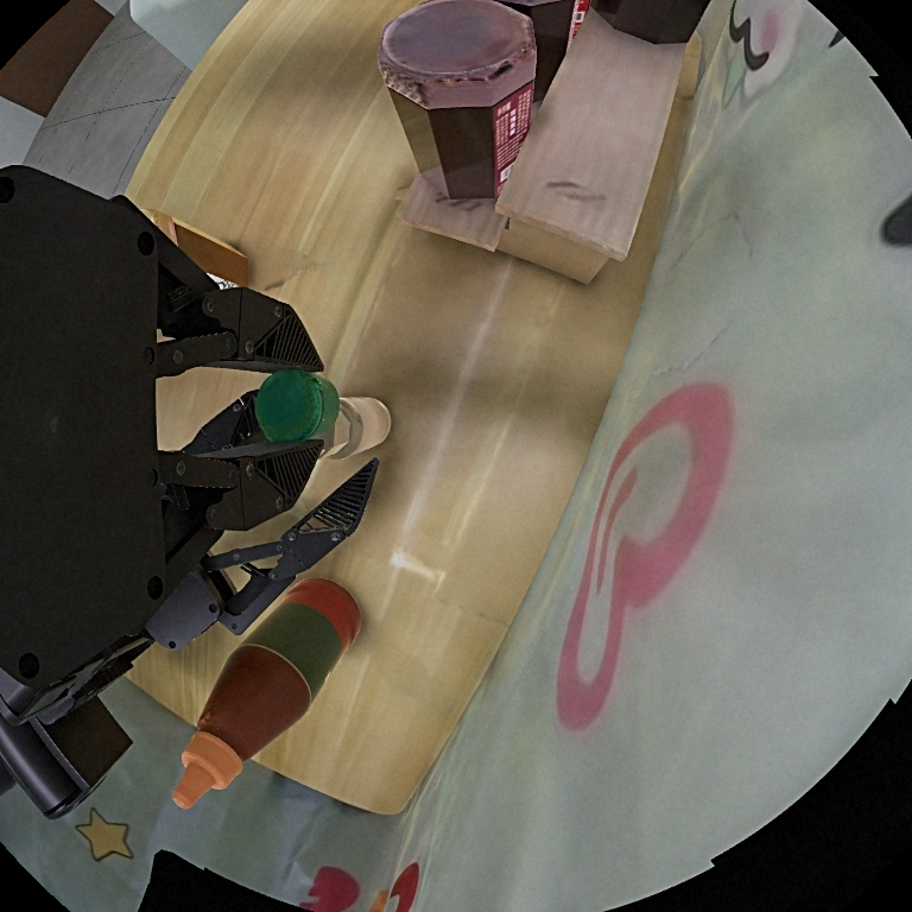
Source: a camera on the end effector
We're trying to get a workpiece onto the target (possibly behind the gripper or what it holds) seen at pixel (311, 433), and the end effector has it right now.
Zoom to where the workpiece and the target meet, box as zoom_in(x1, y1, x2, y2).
zoom_in(240, 320, 400, 480)
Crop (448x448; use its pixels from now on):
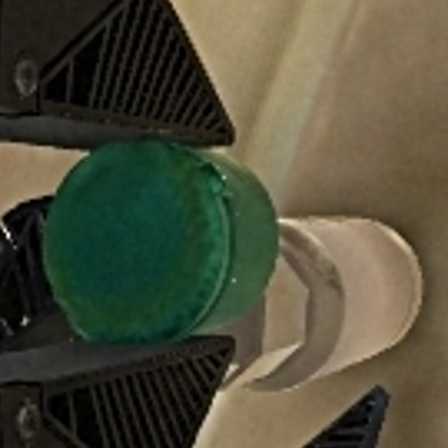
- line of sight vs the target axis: 26 deg
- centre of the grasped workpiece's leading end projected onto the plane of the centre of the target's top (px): (209, 240)
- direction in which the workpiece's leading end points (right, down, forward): [0.10, -0.13, 0.99]

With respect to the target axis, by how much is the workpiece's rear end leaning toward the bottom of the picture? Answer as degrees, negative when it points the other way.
0

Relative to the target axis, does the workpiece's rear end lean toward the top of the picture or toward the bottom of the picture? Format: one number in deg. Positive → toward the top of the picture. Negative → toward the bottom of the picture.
0
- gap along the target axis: 5 mm
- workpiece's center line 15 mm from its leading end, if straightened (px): (159, 242)
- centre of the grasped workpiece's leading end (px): (196, 240)

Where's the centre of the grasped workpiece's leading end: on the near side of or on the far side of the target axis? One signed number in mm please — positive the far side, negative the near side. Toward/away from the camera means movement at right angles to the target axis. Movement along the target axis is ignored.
-4
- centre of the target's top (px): (200, 319)
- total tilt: 1 deg
